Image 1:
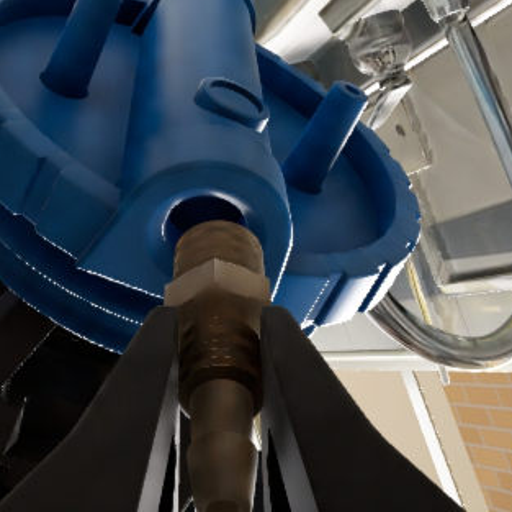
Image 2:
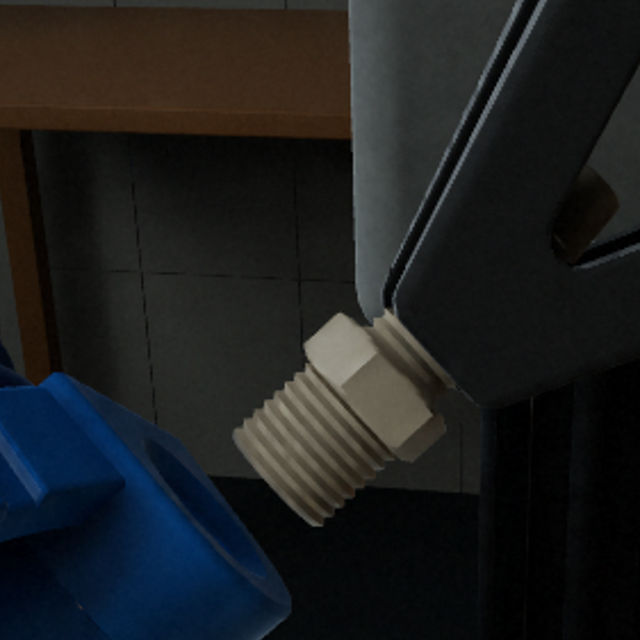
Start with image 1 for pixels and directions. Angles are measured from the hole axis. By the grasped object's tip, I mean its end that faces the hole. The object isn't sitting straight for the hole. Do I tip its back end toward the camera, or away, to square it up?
Toward
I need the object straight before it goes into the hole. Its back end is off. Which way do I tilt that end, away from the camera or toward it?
Toward the camera.
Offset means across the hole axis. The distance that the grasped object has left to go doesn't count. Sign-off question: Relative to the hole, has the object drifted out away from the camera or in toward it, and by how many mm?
In toward the camera, 2.2 mm
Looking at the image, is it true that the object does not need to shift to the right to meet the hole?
Yes
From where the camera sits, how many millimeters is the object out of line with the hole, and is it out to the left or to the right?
2.0 mm, to the right
